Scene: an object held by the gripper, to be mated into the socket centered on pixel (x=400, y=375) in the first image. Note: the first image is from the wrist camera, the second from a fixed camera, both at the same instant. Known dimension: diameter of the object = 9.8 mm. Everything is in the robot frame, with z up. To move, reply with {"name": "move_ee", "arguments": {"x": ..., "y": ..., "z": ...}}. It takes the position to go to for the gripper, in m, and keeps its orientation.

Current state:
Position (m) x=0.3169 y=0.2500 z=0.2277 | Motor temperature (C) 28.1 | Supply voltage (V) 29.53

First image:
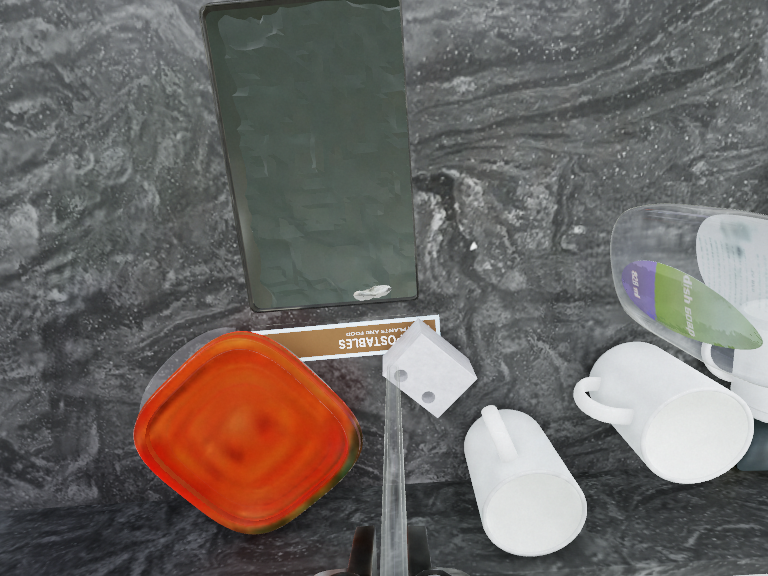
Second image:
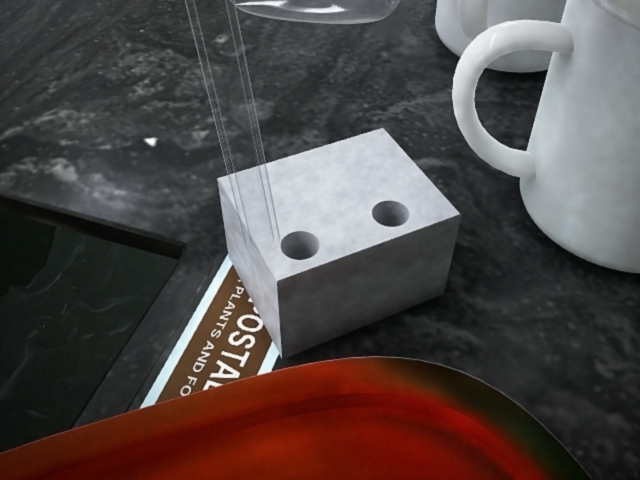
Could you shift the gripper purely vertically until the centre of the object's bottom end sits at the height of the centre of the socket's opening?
{"name": "move_ee", "arguments": {"x": 0.3169, "y": 0.2500, "z": 0.2234}}
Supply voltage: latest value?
29.53 V
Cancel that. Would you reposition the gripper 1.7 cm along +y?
{"name": "move_ee", "arguments": {"x": 0.3169, "y": 0.2670, "z": 0.2277}}
